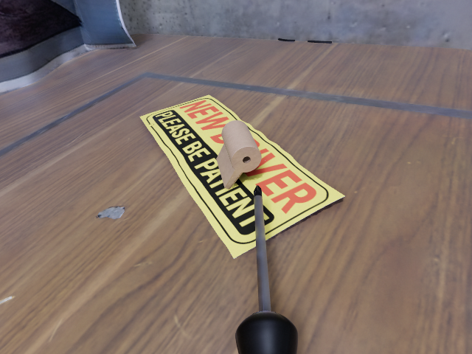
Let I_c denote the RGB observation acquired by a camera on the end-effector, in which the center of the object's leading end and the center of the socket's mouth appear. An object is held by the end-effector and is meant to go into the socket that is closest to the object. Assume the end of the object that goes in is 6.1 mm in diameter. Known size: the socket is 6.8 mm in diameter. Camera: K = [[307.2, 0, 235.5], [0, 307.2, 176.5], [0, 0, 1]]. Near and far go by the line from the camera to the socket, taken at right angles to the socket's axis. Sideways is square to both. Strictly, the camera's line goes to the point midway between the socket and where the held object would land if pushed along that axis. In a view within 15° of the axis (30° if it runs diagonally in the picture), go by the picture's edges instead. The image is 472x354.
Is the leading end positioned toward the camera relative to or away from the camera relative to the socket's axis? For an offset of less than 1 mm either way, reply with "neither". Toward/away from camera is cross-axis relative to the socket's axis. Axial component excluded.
neither
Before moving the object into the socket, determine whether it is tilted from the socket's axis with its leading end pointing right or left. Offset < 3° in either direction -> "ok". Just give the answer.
right
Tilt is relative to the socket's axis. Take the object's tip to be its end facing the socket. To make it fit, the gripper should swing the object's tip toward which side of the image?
Left
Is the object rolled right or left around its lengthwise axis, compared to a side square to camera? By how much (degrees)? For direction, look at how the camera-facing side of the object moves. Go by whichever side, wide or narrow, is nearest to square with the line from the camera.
Hard to tell from this view: somewhere between 5° right and 45° right. A closer look or another angle would help.
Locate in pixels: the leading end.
(257, 185)
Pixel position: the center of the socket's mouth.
(246, 159)
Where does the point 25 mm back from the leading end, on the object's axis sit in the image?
(258, 209)
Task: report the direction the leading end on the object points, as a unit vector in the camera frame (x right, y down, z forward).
[0.02, -0.61, 0.79]
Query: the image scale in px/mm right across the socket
1.2
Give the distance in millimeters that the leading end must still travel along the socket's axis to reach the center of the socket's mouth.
35 mm
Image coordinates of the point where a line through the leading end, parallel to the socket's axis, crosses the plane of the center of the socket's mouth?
(246, 159)
